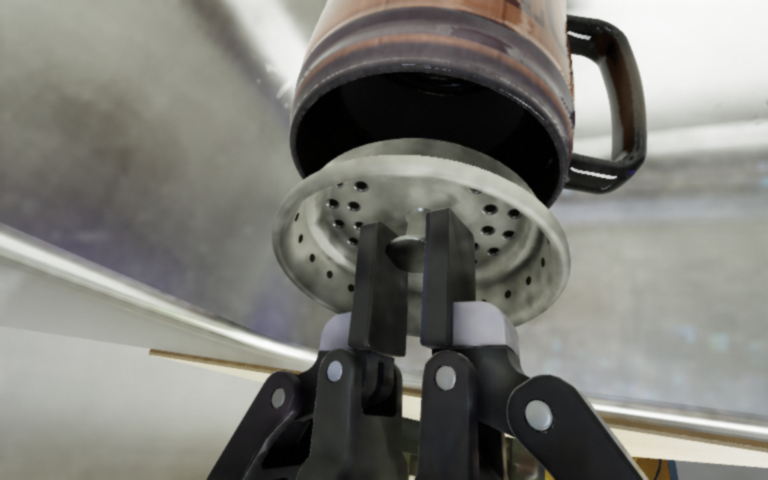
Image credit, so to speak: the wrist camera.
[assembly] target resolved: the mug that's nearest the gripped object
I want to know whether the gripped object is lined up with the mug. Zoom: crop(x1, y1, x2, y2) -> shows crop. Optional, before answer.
crop(150, 0, 600, 450)
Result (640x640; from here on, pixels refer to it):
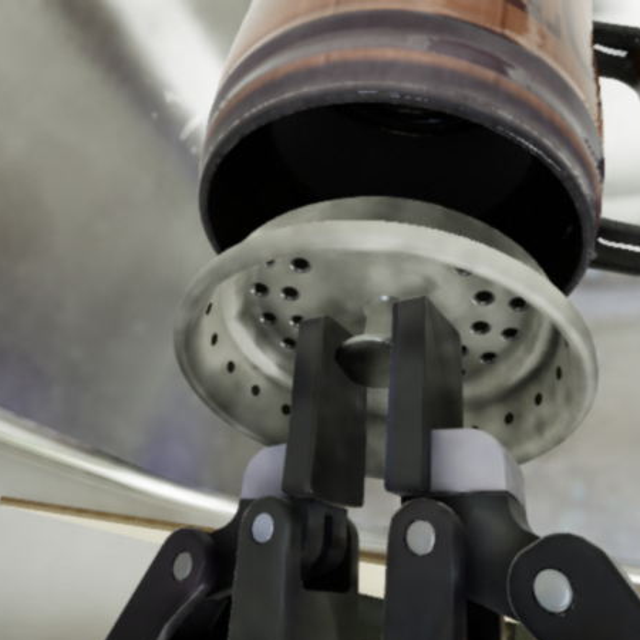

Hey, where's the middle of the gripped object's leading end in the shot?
(384, 308)

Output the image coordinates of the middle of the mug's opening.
(385, 258)

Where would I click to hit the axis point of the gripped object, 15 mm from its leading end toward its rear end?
(377, 361)

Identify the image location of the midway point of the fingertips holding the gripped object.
(380, 325)

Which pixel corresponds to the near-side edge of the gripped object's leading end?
(402, 192)

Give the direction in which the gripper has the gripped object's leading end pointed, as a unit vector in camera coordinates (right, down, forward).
[0.16, -0.78, 0.60]

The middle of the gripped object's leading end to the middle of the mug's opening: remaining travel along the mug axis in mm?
9.3 mm

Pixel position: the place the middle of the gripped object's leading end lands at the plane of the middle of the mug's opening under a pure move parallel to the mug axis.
(389, 274)

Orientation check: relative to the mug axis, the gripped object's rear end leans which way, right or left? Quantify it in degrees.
0.2° right

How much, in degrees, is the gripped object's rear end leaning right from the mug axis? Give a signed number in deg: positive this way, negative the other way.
0.2

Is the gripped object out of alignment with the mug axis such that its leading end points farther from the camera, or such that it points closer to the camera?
Farther

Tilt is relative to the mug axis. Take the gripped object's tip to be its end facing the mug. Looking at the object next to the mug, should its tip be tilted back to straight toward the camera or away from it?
Its tip should be tilted back toward the camera.

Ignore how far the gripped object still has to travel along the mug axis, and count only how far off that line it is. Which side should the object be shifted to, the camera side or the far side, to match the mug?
The camera side, 6.1 mm.

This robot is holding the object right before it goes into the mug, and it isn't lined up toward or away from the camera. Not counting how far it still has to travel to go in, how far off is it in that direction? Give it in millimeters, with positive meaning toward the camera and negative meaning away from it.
-6.1 mm

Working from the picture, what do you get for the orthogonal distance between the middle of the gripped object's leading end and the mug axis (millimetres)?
6.3
